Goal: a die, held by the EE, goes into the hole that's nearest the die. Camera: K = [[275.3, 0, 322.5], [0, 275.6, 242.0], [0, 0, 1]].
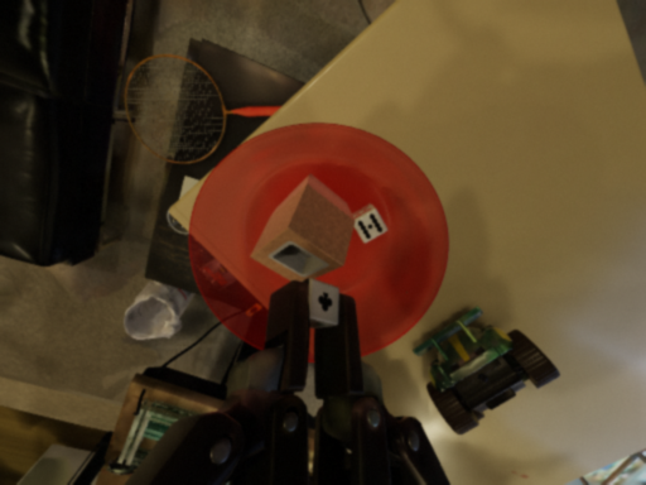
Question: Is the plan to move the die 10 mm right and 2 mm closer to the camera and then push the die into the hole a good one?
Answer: Not yet. That move goes the wrong way. Swing the die's rear end 12 degrees left and 7 degrees closer to the camera, pivoting on its leading end. Roll it 6 degrees counterclockwise, as seen from its rear end. Shift the die 10 mm left and 2 mm closer to the camera. Then guide it straight in.
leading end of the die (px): (313, 285)
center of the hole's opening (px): (297, 260)
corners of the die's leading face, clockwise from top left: (287, 284), (312, 276), (340, 287), (314, 293)
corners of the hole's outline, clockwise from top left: (271, 256), (292, 243), (324, 264), (302, 275)
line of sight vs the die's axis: 72 degrees
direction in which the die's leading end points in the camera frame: [0.07, -0.89, 0.45]
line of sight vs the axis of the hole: 60 degrees
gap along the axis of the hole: 8 mm
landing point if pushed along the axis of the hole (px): (318, 270)
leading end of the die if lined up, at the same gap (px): (291, 275)
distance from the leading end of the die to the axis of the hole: 10 mm
